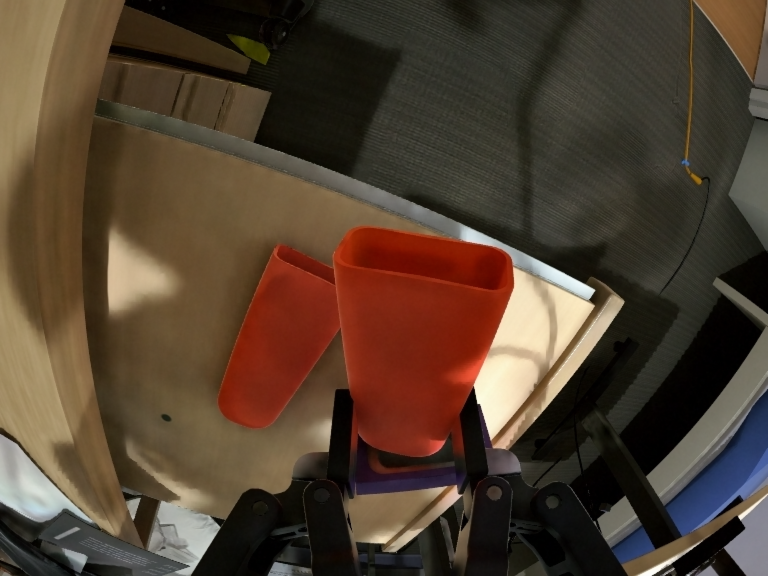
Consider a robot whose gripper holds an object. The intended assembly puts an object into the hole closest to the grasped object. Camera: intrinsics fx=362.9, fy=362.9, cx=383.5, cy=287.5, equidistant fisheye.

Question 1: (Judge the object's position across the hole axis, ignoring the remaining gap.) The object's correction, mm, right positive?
9 mm
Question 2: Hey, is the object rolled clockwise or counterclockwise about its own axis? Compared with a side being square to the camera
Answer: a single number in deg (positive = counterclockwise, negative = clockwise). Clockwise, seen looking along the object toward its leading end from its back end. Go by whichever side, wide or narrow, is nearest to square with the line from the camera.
-5
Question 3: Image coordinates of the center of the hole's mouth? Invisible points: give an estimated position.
[419, 445]
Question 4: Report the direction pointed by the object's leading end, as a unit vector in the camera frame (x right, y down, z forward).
[-0.03, 0.76, 0.65]
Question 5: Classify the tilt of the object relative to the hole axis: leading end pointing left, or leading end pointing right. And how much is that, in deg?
1° right
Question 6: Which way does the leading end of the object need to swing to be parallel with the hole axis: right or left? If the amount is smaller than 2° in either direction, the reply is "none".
none
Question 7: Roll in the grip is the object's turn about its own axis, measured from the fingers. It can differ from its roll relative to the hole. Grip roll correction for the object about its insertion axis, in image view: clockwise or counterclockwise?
counterclockwise
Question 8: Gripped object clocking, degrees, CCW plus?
-13°
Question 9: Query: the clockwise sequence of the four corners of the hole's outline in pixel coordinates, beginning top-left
[375, 429], [454, 422], [463, 459], [379, 469]
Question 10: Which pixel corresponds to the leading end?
[399, 440]
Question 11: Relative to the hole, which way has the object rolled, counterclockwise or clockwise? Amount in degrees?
19° clockwise
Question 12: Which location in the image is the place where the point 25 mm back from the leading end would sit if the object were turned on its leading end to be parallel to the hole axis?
[404, 414]
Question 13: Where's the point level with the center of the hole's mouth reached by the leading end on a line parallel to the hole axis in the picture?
[399, 442]
